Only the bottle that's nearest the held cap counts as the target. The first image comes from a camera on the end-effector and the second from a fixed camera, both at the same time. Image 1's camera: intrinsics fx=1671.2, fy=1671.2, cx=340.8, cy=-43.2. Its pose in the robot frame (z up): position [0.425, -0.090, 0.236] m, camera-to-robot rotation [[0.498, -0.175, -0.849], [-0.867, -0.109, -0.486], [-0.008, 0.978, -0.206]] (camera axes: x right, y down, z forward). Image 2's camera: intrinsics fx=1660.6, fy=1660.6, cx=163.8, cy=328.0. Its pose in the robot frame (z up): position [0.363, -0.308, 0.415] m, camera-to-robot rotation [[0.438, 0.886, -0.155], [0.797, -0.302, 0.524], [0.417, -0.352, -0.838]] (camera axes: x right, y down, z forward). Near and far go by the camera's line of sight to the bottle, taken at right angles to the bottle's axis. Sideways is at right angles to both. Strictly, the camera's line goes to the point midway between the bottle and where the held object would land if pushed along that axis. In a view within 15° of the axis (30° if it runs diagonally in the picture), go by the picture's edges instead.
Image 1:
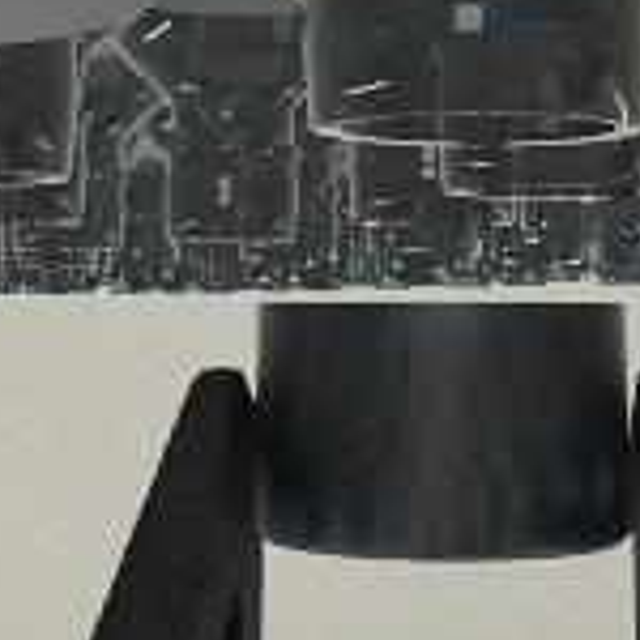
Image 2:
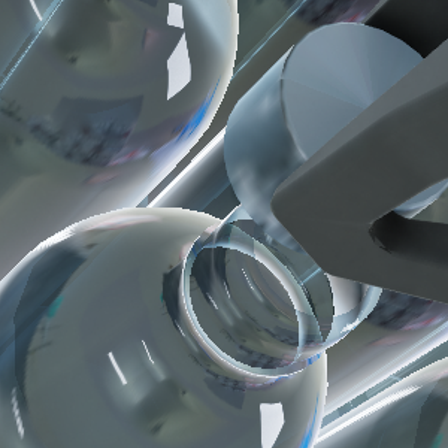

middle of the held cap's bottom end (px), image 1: (440,303)
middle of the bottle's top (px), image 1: (477,130)
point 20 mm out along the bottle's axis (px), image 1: (480,415)
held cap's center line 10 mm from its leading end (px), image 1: (441,438)
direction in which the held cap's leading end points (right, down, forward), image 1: [0.00, -0.98, 0.21]
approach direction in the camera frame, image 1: [0.01, -0.98, 0.21]
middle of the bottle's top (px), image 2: (313,254)
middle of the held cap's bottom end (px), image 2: (312,167)
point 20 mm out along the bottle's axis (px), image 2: (385,197)
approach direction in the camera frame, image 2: [-0.42, 0.35, 0.84]
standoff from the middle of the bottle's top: 12.3 mm
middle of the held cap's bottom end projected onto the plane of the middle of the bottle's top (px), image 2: (271,204)
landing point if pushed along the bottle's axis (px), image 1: (439,142)

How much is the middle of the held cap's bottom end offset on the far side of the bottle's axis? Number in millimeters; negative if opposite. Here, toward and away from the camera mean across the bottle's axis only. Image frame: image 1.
9.2

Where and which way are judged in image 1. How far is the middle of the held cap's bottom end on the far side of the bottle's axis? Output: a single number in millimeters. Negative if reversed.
9.2

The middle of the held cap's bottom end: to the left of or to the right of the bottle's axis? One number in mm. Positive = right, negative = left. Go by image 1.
-2.9

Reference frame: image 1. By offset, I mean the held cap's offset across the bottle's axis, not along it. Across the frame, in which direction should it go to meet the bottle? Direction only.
right
